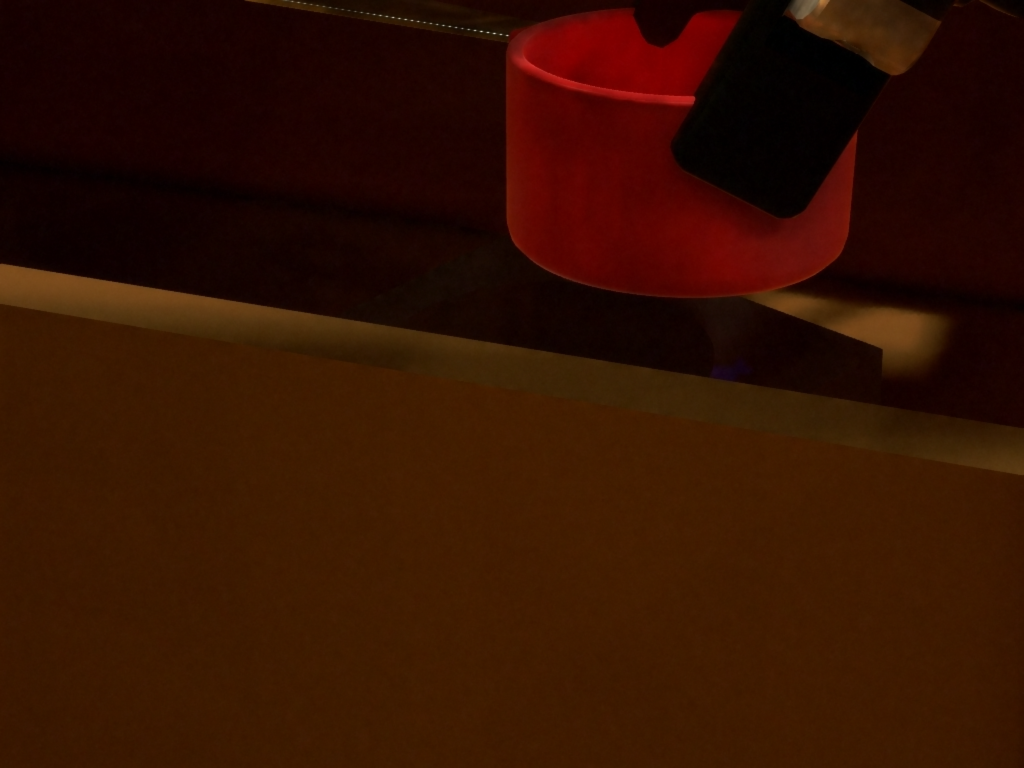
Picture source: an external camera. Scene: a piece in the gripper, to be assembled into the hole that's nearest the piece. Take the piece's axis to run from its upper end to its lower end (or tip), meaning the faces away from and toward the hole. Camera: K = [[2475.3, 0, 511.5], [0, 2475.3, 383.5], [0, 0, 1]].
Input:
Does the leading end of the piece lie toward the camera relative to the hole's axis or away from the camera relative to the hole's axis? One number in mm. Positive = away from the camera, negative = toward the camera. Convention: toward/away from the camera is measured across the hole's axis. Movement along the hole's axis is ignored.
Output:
-10.3
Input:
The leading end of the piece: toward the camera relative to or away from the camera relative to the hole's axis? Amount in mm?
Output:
toward, 10.3 mm
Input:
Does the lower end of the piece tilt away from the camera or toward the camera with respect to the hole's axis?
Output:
toward
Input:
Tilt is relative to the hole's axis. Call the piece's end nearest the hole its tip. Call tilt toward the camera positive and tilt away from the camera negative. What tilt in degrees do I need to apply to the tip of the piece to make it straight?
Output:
-5.8°
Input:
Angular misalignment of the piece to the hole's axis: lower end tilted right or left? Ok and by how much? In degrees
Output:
left, 2.6 degrees
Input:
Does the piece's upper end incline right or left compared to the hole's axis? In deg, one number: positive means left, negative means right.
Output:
-2.6
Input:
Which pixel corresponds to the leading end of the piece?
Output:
(676, 245)
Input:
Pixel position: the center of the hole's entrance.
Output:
(545, 356)
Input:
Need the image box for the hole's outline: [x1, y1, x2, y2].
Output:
[376, 281, 713, 439]
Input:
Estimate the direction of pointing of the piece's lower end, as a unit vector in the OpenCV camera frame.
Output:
[-0.01, 0.92, 0.39]
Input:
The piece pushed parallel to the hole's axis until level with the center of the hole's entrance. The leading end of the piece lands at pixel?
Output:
(676, 383)
